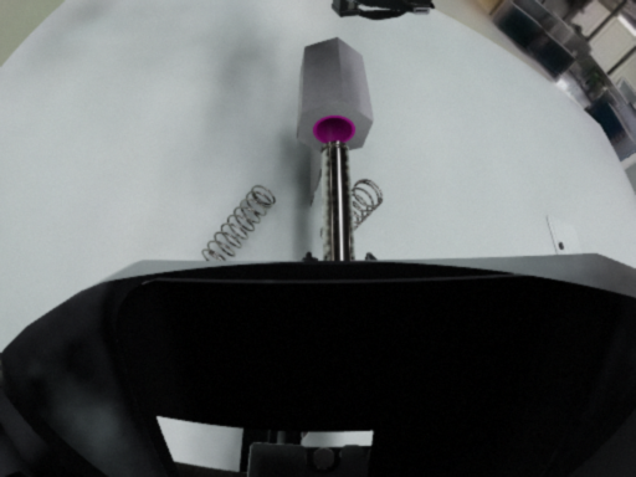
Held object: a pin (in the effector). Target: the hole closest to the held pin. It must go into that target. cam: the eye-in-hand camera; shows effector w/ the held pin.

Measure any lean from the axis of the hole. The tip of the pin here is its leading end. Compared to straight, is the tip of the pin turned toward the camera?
Yes
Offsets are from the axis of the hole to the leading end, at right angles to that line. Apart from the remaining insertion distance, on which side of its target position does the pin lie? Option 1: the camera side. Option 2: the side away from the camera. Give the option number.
2
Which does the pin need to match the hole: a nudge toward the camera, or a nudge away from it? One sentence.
It needs a nudge toward the camera.
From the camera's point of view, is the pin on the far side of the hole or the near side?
The far side
